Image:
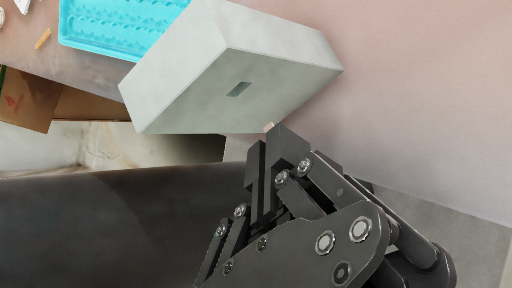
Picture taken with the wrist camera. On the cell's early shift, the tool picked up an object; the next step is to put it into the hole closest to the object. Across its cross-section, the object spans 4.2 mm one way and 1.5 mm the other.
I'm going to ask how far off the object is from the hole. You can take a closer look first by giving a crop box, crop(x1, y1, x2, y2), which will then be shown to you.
crop(210, 70, 310, 170)
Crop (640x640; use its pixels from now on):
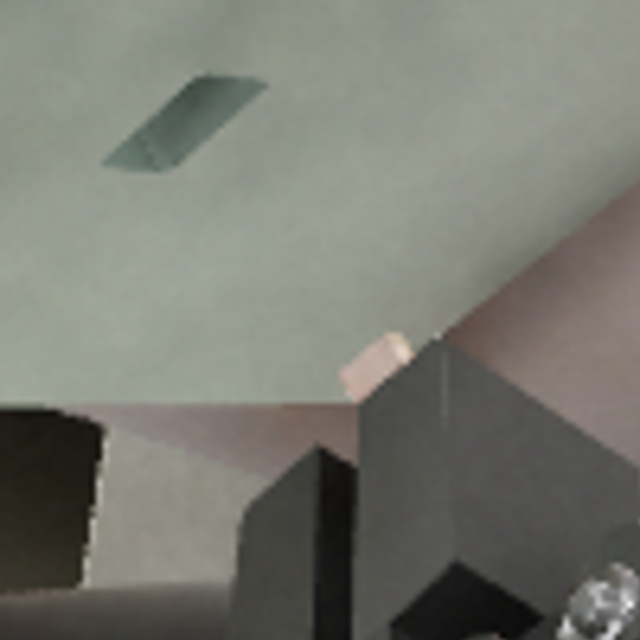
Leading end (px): (367, 353)
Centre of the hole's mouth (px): (184, 124)
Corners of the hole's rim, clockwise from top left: (95, 167), (200, 72), (273, 81), (169, 173)
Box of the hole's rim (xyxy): [95, 72, 273, 173]
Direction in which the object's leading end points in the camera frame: [-0.55, -0.82, 0.16]
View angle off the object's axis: 79.6°
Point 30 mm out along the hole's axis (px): (409, 576)
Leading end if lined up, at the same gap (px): (295, 347)
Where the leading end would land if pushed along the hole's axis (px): (257, 137)
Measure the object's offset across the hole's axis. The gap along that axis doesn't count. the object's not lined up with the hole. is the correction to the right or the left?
to the left
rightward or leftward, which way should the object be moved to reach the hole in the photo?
leftward
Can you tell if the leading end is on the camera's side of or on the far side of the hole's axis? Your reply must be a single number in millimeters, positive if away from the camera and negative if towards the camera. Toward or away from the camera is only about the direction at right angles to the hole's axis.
6
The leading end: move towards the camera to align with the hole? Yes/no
Yes
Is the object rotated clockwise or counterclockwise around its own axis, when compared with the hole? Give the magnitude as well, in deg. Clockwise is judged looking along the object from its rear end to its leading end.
Unclear from this view: probably between 41.0° clockwise and 0.0°. I'd look again from closer, or from another side.
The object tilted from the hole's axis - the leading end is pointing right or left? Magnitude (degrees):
Left, 7.2°
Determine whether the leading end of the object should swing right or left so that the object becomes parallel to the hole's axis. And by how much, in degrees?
Right, 7.2°
